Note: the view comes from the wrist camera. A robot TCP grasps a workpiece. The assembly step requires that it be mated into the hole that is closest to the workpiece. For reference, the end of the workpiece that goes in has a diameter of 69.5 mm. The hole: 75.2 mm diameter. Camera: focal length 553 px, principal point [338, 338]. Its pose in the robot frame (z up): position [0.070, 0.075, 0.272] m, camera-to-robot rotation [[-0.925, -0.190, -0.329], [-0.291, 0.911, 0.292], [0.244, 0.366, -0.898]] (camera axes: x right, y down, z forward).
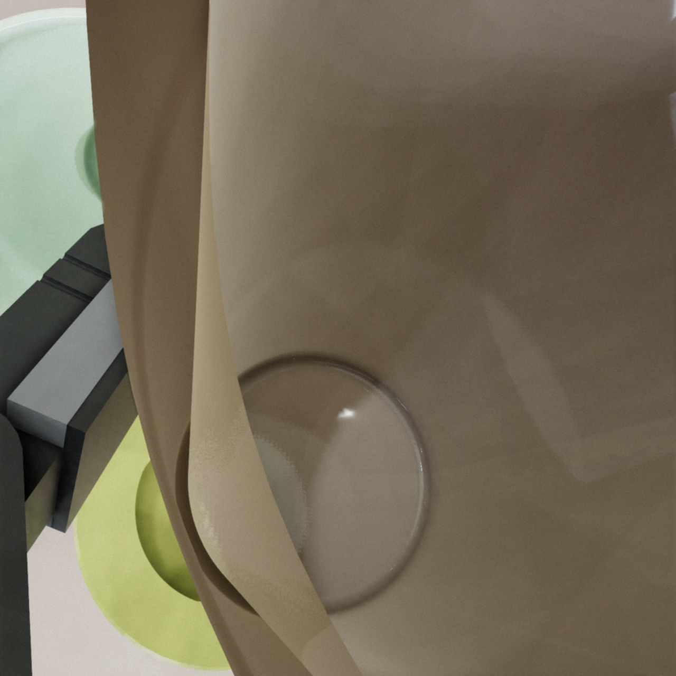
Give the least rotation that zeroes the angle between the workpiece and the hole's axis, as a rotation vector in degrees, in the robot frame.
[2, -3, -2]
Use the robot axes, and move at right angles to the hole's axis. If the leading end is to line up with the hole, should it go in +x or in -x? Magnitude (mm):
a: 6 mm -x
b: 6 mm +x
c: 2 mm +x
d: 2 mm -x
d
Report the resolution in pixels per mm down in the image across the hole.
2.6
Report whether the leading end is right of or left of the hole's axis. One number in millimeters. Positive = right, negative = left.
-2
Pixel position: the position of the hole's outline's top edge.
[242, 408]
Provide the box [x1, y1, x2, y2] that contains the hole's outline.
[135, 408, 324, 606]
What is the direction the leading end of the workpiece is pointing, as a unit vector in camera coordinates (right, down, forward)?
[-0.32, 0.34, 0.88]
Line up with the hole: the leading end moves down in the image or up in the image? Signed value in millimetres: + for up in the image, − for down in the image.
5
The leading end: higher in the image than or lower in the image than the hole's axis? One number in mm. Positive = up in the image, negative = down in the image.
-5
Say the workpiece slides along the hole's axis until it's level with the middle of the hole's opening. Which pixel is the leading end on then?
[230, 512]
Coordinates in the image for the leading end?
[313, 476]
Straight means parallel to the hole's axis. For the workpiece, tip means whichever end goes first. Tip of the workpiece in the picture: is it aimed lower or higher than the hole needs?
higher
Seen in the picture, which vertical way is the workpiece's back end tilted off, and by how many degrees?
Down, 2°
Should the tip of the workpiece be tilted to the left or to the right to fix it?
The tip should be tilted to the left.
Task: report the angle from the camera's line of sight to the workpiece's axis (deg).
18
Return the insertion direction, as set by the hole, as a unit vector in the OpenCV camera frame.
[-0.38, 0.36, 0.85]
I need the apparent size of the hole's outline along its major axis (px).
199
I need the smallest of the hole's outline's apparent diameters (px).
188
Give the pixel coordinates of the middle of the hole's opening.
[236, 500]
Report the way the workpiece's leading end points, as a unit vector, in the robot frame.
[-0.06, 0.66, -0.75]
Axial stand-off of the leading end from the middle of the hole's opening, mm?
Hard to tell when looking along the axis: probably 82 to 106 mm. A look from the side would settle it.
